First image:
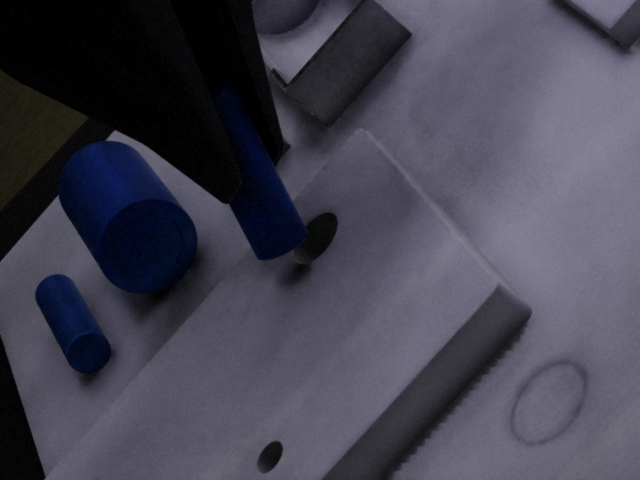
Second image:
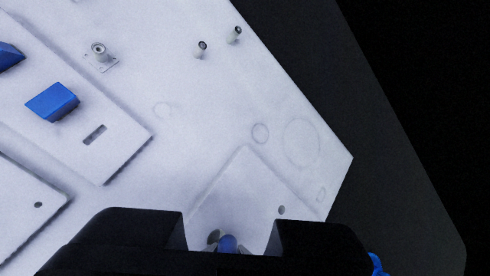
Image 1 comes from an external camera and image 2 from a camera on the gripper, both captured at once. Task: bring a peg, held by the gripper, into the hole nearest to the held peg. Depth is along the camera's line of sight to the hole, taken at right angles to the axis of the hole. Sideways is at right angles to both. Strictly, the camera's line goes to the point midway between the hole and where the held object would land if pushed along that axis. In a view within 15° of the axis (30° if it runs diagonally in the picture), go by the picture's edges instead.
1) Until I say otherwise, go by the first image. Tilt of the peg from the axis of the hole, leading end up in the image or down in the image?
down
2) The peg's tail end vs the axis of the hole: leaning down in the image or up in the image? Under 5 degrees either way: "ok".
up
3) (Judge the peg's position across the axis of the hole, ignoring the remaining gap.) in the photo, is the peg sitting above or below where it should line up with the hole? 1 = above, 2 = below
2
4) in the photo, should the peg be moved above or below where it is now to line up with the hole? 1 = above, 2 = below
1
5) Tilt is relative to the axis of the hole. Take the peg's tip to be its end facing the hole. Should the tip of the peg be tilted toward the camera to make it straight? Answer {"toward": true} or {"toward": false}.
{"toward": false}
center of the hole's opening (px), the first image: [315, 237]
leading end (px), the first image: [283, 246]
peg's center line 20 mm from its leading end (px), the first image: [251, 184]
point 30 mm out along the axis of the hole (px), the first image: [239, 179]
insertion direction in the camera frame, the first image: [0.68, 0.53, 0.50]
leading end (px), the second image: [228, 244]
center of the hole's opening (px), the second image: [216, 239]
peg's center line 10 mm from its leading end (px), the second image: [227, 248]
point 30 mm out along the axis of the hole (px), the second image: [232, 253]
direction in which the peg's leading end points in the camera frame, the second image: [-0.05, 0.16, 0.99]
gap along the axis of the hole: 7.2 mm
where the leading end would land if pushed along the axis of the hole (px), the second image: [224, 241]
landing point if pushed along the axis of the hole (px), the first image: [301, 260]
